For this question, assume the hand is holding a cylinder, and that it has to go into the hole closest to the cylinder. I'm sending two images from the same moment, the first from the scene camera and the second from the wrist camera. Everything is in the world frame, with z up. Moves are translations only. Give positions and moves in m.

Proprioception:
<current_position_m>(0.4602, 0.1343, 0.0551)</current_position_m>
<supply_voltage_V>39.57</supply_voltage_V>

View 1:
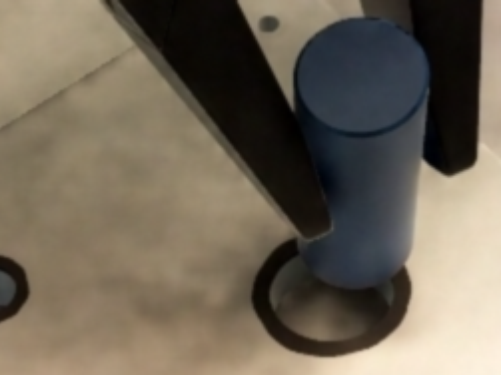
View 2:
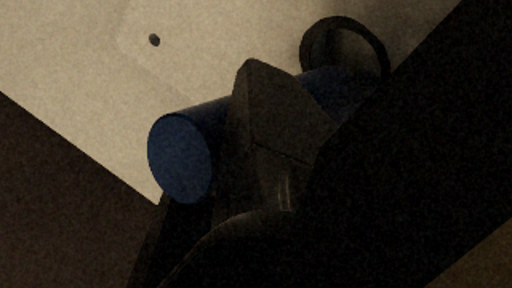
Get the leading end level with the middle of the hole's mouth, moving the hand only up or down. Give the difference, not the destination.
(0.0000, 0.0000, -0.0043)
